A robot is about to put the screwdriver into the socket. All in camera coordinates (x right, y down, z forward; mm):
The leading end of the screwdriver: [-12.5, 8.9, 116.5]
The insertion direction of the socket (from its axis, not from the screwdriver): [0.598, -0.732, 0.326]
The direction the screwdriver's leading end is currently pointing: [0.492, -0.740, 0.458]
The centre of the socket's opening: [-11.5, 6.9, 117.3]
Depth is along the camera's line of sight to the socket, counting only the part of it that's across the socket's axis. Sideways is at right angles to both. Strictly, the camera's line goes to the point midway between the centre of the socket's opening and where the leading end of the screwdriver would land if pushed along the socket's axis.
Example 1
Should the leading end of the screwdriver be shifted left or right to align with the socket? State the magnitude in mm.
0.5 mm left
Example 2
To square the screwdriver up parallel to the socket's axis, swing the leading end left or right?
Right
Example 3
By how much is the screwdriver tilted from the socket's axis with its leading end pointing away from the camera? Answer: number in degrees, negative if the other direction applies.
8
